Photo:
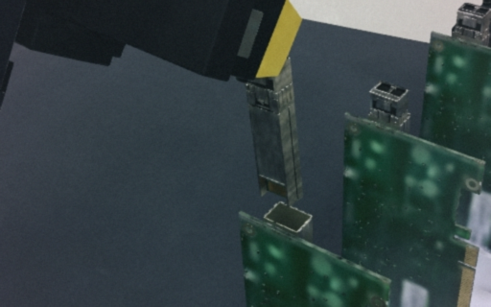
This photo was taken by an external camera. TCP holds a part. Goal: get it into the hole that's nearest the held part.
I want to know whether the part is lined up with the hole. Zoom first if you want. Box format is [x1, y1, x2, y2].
[180, 60, 370, 250]
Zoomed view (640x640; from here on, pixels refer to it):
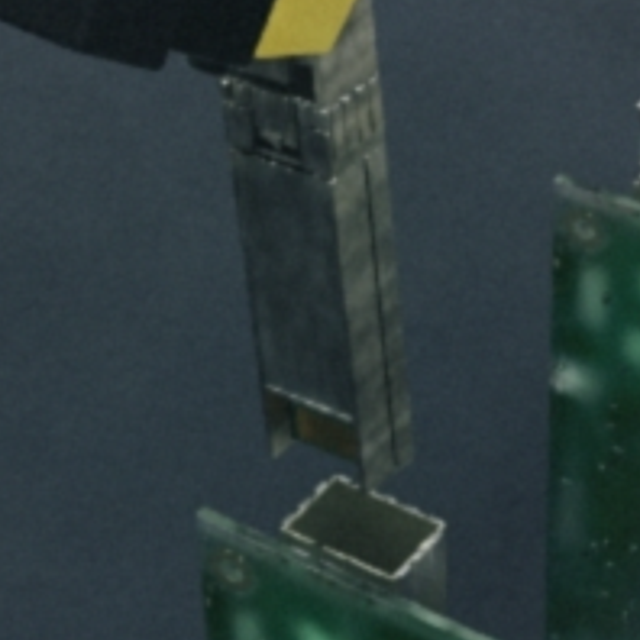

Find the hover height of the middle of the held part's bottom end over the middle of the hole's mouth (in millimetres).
7.9 mm

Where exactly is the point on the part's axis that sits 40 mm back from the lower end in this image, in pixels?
[305, 140]

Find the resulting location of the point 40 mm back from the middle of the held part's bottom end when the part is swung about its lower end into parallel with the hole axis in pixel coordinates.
[329, 153]

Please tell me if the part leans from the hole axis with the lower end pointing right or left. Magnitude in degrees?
right, 3°

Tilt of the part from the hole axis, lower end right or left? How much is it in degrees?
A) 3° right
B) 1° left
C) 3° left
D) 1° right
A

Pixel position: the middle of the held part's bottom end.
[341, 461]

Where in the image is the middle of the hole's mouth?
[363, 527]

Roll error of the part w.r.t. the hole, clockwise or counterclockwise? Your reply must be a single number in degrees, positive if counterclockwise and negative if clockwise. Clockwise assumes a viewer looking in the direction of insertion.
-3

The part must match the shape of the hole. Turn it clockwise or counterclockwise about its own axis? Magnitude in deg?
counterclockwise, 3°

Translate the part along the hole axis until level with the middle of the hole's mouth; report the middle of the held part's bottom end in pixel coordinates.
[343, 516]

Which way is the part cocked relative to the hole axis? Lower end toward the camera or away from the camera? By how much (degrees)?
toward, 4°

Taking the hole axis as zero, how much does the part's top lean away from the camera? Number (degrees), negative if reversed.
4

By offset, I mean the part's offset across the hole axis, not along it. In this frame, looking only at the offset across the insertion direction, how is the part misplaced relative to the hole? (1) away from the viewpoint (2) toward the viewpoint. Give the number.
1

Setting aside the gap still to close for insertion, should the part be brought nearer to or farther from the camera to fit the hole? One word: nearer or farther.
nearer
